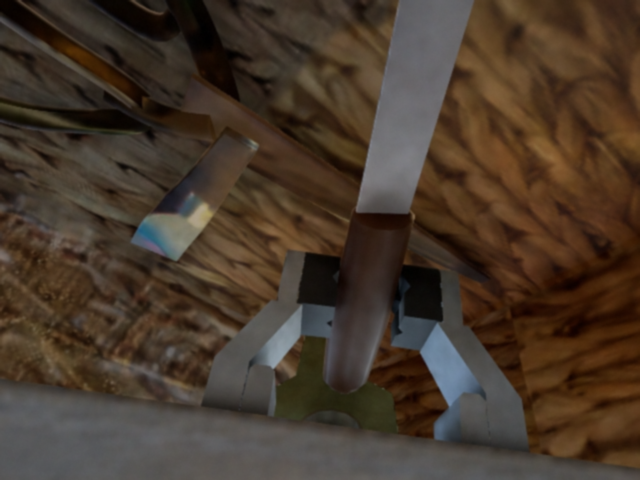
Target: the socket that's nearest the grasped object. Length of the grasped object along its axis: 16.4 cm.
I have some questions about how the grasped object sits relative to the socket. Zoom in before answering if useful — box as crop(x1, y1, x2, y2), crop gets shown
crop(230, 250, 460, 480)
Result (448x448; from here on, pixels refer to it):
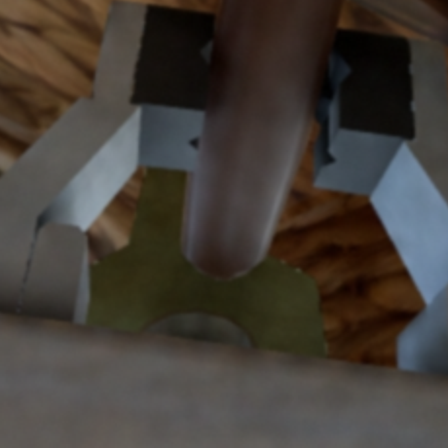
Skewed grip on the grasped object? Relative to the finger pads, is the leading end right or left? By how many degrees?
0 degrees
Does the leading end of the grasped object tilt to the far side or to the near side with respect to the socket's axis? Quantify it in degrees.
0 degrees
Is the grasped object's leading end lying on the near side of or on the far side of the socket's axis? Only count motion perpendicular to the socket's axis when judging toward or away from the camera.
far side
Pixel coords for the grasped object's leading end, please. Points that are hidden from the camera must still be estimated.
[223, 255]
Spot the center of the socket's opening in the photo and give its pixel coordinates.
[195, 352]
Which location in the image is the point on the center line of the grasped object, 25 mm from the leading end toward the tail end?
[239, 188]
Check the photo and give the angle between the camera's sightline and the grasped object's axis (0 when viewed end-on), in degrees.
27
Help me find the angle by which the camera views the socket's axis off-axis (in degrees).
21
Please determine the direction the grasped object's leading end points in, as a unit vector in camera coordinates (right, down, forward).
[-0.07, 0.68, 0.73]
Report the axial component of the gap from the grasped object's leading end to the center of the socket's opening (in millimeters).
17
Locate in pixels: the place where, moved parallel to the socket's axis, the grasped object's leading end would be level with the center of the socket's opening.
[213, 292]
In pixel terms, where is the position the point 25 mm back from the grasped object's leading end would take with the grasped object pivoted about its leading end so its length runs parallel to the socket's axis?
[240, 188]
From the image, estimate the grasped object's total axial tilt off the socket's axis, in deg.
1
